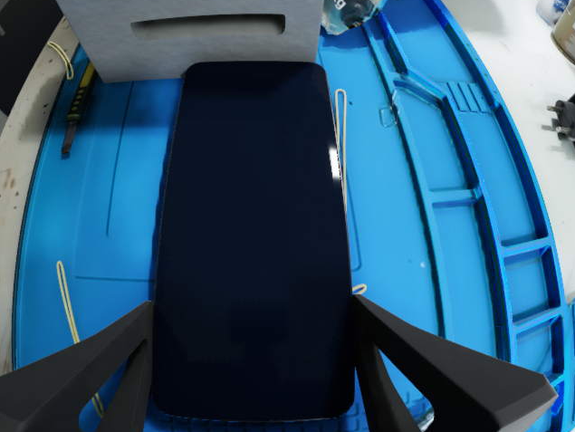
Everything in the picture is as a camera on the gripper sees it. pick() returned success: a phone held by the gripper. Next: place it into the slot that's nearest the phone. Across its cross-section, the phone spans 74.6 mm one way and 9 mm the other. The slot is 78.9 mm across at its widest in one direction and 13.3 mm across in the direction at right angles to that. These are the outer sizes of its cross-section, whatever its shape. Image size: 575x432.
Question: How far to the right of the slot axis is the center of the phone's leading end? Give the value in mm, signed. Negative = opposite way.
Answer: 29.6
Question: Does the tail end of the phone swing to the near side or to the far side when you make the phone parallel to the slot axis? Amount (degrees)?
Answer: far side, 1.4°
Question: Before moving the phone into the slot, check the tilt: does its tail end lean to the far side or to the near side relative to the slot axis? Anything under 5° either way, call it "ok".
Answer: ok
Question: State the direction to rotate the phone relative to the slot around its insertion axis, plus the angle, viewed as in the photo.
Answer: counterclockwise, 2.0°
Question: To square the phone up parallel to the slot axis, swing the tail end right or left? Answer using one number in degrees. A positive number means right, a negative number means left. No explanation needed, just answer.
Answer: -2.8
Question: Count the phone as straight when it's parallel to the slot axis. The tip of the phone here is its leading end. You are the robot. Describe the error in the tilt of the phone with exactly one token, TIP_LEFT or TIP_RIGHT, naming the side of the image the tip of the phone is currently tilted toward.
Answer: TIP_LEFT
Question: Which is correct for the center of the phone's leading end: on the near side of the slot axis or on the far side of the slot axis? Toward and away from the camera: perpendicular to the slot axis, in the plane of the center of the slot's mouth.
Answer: far side
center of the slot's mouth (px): (204, 25)
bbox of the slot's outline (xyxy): [130, 13, 285, 40]
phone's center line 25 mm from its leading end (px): (255, 99)
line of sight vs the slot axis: 38.7°
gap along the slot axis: 2.6 mm
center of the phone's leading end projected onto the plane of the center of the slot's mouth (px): (256, 62)
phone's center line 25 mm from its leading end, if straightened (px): (252, 100)
